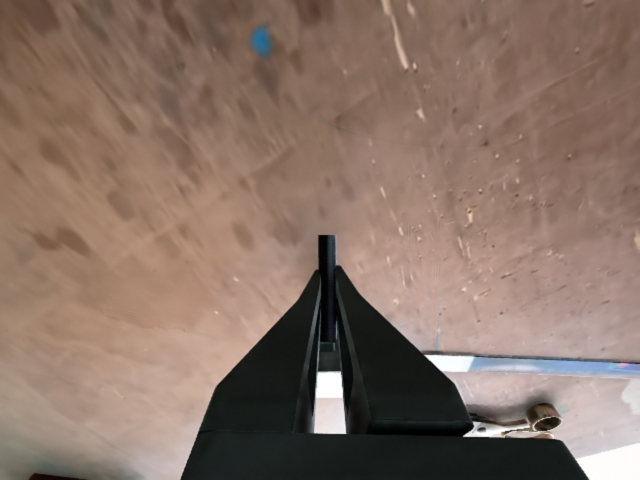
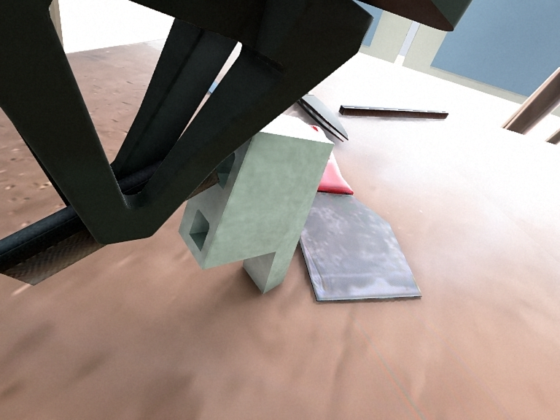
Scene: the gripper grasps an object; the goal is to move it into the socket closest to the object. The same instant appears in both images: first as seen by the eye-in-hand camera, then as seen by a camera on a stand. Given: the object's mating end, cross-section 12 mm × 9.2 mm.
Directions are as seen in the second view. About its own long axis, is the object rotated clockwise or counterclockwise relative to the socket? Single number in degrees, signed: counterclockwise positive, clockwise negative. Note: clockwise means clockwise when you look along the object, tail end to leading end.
-9
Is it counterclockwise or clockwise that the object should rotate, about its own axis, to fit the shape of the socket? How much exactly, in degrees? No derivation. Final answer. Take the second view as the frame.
9° counterclockwise
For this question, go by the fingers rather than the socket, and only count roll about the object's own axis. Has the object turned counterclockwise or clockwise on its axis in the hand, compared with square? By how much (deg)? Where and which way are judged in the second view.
7° clockwise
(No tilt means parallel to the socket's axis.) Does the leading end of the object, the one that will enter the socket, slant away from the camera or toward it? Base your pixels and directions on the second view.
toward
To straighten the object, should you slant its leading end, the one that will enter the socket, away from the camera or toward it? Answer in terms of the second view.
away
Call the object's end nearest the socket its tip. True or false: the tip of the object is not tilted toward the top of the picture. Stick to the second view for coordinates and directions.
False
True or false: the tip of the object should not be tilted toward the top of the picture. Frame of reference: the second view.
True
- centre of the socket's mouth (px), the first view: (325, 340)
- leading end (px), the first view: (328, 336)
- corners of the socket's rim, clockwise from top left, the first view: (316, 329), (333, 329), (335, 351), (316, 352)
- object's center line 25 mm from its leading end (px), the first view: (328, 292)
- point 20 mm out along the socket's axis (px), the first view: (325, 320)
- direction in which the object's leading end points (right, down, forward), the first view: [0.01, 1.00, 0.03]
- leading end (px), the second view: (209, 161)
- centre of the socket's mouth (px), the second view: (221, 164)
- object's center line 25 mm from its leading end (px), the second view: (131, 200)
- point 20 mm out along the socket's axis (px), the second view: (159, 161)
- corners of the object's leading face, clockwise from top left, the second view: (197, 138), (212, 157), (219, 181), (206, 164)
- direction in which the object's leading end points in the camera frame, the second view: [0.81, -0.50, 0.31]
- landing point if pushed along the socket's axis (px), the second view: (219, 161)
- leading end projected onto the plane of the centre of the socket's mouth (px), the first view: (328, 340)
